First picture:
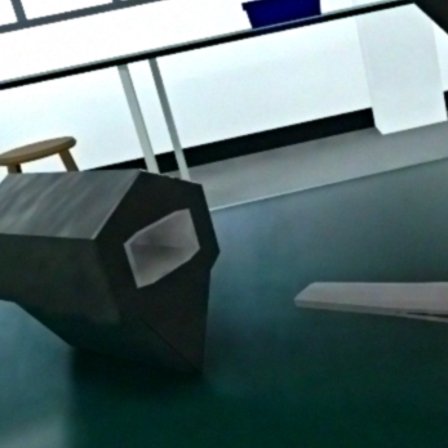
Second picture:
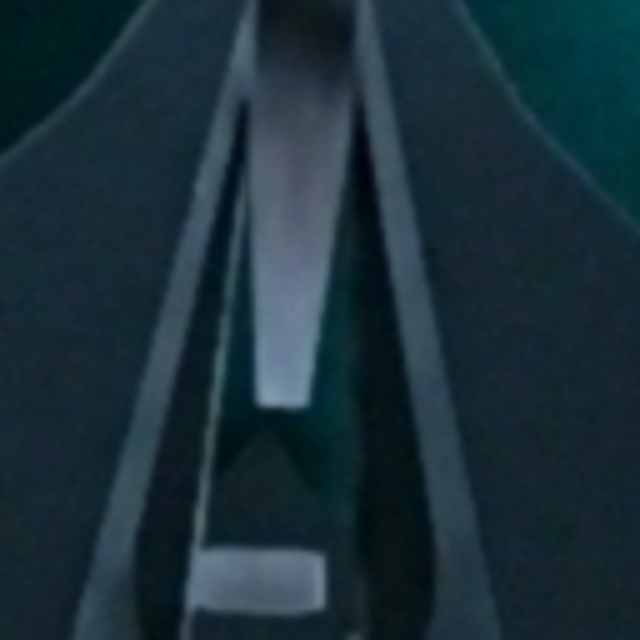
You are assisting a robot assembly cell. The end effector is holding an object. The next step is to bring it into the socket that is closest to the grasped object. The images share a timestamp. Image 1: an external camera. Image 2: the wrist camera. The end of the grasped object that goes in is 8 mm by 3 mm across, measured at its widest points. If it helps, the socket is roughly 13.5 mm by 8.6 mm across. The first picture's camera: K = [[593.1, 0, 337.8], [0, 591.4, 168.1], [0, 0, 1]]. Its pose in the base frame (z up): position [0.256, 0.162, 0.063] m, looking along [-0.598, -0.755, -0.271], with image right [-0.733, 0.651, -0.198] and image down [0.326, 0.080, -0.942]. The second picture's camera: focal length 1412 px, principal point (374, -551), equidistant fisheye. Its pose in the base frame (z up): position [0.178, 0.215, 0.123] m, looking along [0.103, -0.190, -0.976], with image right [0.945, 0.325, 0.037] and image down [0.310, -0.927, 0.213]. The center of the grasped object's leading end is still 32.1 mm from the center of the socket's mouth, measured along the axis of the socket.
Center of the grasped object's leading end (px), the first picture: (305, 294)
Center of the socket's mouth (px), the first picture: (164, 246)
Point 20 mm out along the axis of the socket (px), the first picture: (250, 252)
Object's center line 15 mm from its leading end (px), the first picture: (392, 298)
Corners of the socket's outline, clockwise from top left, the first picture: (127, 240), (184, 209), (196, 251), (142, 286)
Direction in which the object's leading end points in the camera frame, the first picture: [-0.80, 0.09, 0.60]
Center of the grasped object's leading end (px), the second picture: (282, 401)
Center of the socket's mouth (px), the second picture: (258, 580)
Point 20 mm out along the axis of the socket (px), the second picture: (251, 493)
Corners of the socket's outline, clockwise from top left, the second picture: (202, 550), (316, 553), (316, 609), (198, 606)
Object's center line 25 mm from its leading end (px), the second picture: (290, 263)
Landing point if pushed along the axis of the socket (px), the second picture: (288, 552)
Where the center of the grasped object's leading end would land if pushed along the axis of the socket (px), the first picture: (156, 278)

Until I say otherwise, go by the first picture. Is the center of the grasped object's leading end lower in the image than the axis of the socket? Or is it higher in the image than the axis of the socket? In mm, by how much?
Lower, 5.6 mm

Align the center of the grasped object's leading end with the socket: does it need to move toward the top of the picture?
Yes

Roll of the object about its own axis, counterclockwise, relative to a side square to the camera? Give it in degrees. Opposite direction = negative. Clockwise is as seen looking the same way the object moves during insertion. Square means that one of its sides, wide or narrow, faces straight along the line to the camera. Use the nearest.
30

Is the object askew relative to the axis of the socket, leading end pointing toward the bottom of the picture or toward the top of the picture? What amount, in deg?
Down, 3°

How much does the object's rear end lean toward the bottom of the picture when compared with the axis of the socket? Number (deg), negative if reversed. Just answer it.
-3

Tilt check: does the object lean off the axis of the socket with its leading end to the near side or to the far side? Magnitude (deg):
Far side, 5°

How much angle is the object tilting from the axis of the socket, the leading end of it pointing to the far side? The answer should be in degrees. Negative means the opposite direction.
5

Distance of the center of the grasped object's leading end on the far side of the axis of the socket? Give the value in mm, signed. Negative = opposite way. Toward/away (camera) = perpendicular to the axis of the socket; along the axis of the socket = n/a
-0.7

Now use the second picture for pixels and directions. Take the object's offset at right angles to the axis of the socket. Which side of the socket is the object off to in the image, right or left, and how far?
Right, 3.8 mm

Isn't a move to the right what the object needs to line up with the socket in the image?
No

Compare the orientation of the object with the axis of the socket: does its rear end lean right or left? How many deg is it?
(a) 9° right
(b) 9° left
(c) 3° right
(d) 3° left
c
